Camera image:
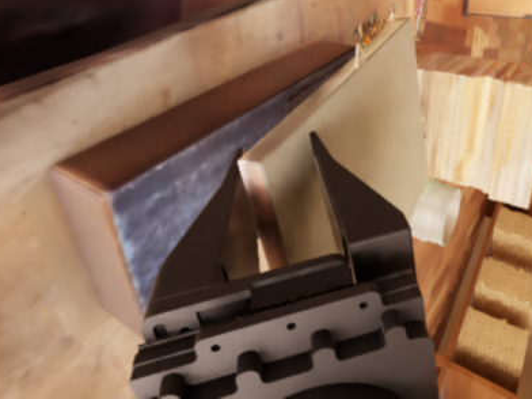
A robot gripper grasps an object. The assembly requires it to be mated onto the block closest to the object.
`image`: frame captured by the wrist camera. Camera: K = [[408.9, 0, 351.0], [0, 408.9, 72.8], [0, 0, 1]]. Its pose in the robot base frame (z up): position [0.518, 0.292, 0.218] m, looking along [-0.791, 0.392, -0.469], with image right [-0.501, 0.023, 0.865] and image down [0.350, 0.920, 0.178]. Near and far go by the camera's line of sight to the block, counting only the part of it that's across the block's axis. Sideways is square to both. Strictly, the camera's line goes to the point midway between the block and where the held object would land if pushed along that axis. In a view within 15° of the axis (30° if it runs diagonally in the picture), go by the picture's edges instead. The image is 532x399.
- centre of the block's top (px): (280, 157)
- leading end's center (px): (362, 170)
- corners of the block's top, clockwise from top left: (99, 197), (358, 42), (360, 140), (149, 348)
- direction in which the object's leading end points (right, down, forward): [-0.91, -0.01, 0.43]
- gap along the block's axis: 54.0 mm
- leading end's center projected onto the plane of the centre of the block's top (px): (301, 150)

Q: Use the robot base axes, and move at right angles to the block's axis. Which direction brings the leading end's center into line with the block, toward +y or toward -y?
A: -y

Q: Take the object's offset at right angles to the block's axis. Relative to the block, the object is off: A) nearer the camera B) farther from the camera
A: B

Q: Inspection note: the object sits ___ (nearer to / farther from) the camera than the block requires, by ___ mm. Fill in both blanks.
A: Farther from, 23.4 mm

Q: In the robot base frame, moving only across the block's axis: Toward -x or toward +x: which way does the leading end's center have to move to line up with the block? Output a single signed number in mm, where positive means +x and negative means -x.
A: +24.2

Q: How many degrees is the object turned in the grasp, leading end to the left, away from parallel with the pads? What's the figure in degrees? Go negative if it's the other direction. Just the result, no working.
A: +55

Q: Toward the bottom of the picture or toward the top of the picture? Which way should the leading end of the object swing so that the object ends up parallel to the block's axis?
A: up

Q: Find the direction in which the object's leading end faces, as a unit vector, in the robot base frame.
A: [0.11, 0.14, -0.98]

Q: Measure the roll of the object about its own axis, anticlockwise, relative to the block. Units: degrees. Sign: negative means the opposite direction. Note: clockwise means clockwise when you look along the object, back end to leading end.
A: +1

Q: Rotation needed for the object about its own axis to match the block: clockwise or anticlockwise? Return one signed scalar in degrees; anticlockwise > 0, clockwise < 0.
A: -1
